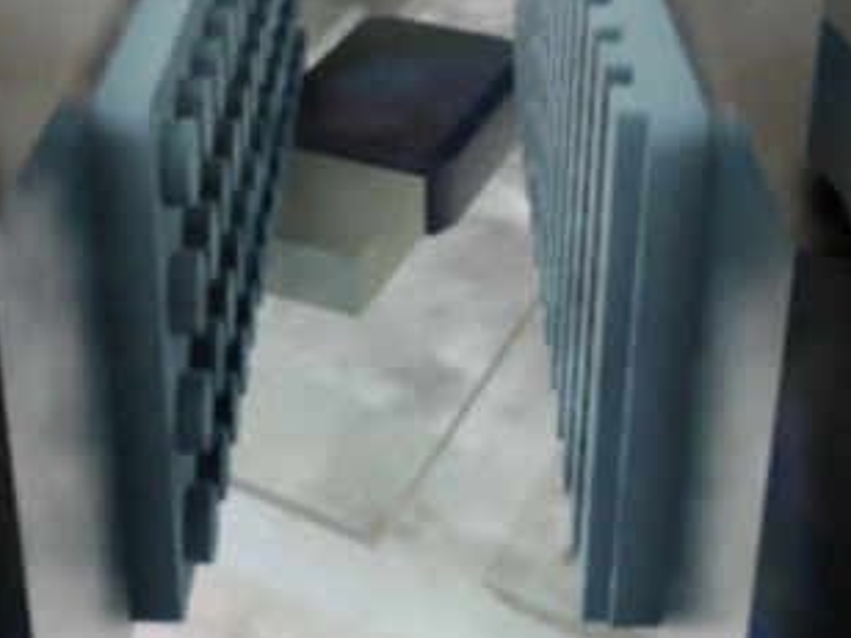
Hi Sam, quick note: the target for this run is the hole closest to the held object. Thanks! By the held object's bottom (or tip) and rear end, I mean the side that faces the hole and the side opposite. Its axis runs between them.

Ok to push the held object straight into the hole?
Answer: No. Swing the held object's rear end 9.9 degrees nearer to the camera, pivoting on its bottom. Turn it 4.9 degrees clockwise, as seen from its rear end. Move the held object 1.7 mm further from the camera. Then guide it straight in.

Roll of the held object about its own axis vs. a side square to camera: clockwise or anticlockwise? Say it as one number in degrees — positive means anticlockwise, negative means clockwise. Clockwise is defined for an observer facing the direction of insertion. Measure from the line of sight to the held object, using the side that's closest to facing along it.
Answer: -25.6

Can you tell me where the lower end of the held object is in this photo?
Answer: (370, 199)

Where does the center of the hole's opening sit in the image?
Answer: (375, 319)

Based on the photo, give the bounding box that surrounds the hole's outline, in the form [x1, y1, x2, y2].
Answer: [136, 149, 586, 535]

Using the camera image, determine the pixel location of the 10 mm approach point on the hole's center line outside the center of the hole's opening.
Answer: (370, 223)

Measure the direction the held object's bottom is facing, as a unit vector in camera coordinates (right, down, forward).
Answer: [-0.01, 0.84, 0.54]

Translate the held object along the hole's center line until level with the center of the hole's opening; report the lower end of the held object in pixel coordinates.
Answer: (379, 336)

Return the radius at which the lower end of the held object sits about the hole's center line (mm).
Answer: 1.7
